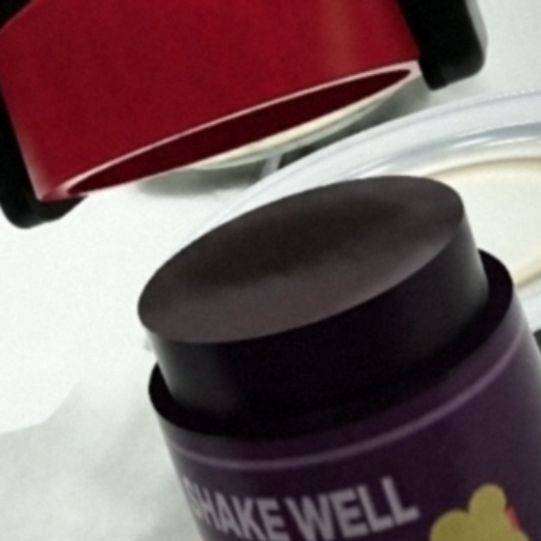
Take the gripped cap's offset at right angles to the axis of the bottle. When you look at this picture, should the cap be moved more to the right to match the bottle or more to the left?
right
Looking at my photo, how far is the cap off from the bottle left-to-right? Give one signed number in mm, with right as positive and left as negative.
-1.7 mm
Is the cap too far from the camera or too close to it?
Too close to the camera, by 2.4 mm.
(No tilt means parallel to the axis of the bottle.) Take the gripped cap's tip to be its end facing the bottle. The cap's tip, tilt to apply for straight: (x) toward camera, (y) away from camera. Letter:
y
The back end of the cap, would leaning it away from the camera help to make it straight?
No
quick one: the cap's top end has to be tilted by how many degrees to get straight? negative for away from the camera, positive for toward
+21°
